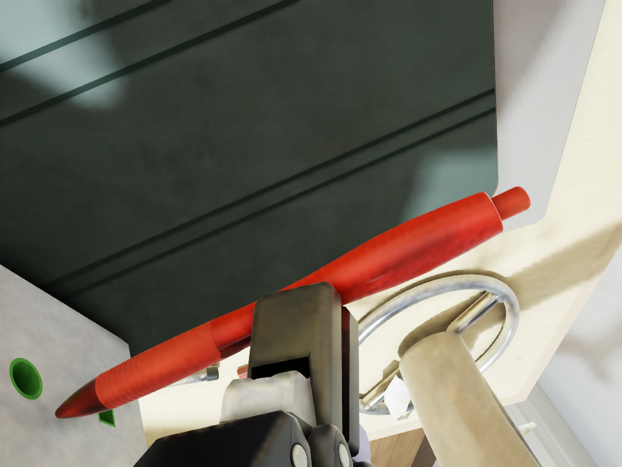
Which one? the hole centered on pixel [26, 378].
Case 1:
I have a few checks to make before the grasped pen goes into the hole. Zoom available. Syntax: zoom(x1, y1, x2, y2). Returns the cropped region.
zoom(0, 237, 230, 467)
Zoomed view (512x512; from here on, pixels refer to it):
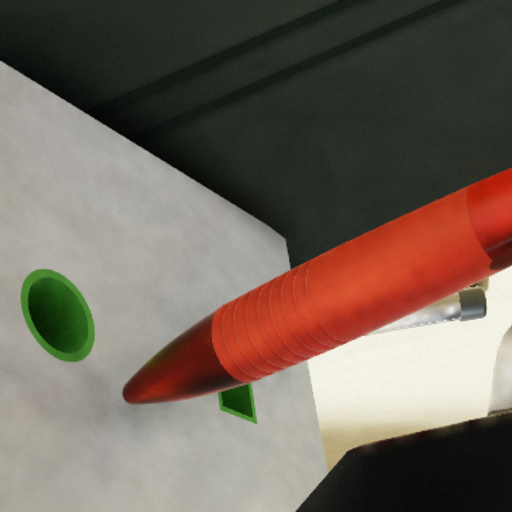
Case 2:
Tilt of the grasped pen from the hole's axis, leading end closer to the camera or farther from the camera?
Farther
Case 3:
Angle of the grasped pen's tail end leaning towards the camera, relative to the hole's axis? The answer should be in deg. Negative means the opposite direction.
8
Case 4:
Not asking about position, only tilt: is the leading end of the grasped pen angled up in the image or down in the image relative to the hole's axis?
Up
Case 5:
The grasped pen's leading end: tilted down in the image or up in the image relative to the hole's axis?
Up
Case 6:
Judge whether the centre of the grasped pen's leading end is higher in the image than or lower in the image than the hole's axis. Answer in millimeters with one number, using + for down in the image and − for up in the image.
14
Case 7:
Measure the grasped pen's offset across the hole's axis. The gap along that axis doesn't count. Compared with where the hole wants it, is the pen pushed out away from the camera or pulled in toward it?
Pushed out
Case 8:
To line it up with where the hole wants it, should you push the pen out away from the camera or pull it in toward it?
Pull in
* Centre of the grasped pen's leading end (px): [129, 394]
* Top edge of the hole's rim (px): [39, 278]
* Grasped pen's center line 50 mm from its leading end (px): [450, 244]
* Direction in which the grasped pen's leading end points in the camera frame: [-0.88, 0.43, 0.18]
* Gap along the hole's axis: 3 mm
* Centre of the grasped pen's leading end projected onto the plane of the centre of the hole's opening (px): [110, 404]
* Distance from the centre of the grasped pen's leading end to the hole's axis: 14 mm
